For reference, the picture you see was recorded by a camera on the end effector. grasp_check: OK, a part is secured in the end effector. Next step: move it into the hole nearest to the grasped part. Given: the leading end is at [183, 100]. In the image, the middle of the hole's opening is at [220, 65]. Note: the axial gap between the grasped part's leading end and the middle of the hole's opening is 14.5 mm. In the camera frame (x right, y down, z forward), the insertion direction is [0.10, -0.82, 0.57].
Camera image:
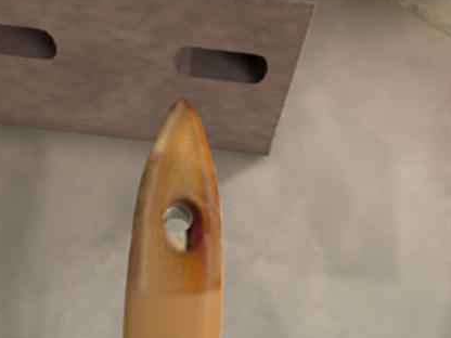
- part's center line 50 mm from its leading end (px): [172, 309]
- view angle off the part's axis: 60°
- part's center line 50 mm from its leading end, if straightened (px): [154, 307]
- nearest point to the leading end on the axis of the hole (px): [215, 112]
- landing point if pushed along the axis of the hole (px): [189, 52]

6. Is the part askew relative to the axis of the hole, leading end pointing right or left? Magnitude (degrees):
left, 4°

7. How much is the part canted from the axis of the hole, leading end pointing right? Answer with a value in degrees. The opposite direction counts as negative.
-4

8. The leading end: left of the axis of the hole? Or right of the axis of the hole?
left

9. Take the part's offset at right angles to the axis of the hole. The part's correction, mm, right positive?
8.4 mm

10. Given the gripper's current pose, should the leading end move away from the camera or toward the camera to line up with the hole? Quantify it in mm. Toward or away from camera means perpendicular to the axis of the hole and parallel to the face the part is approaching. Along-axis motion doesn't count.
away, 4.3 mm
